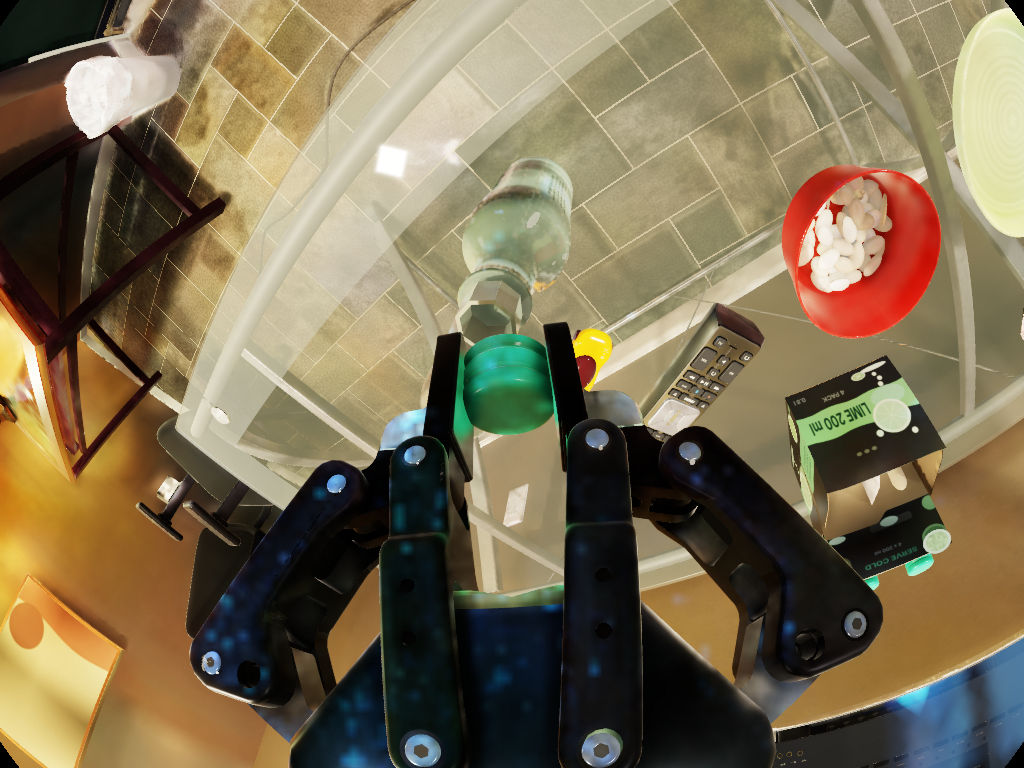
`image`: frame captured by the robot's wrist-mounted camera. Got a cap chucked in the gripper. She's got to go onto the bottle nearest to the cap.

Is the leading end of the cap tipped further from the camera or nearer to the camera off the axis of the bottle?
Nearer
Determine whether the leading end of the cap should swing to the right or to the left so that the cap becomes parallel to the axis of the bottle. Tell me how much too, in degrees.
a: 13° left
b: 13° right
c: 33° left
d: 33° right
b
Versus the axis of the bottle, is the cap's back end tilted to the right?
Yes
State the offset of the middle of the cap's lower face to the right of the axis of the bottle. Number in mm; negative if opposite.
9.6
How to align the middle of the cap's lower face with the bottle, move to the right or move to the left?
Left
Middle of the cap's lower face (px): [507, 365]
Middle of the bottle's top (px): [486, 326]
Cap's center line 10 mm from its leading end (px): [508, 391]
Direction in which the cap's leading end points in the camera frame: [-0.04, -0.77, 0.64]
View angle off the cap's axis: 47°
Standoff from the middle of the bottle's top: 16.2 mm
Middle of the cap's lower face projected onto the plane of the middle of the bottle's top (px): [515, 333]
